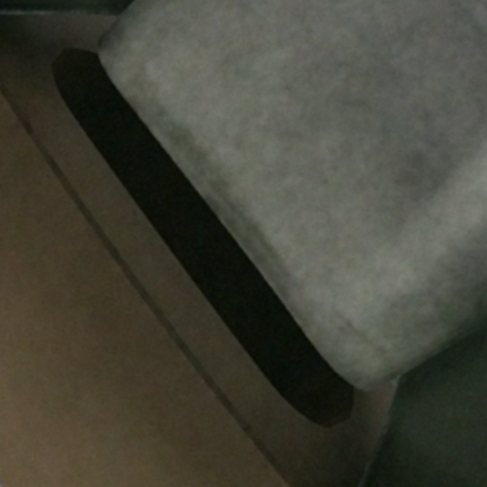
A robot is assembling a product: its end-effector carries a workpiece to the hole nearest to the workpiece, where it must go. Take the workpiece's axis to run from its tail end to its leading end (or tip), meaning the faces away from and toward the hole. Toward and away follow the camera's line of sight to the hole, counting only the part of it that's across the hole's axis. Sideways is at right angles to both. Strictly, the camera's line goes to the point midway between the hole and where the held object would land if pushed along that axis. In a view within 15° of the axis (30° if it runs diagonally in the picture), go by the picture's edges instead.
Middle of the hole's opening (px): [214, 221]
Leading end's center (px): [246, 200]
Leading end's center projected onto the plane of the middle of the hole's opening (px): [222, 219]
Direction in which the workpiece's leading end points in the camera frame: [-0.73, 0.55, 0.41]
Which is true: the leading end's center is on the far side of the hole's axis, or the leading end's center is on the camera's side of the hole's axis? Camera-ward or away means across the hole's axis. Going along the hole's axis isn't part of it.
Far side
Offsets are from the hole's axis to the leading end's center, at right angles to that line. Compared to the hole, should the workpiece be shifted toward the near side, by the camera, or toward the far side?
Toward the near side, 3 mm.
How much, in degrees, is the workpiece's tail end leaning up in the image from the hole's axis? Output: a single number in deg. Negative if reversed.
0
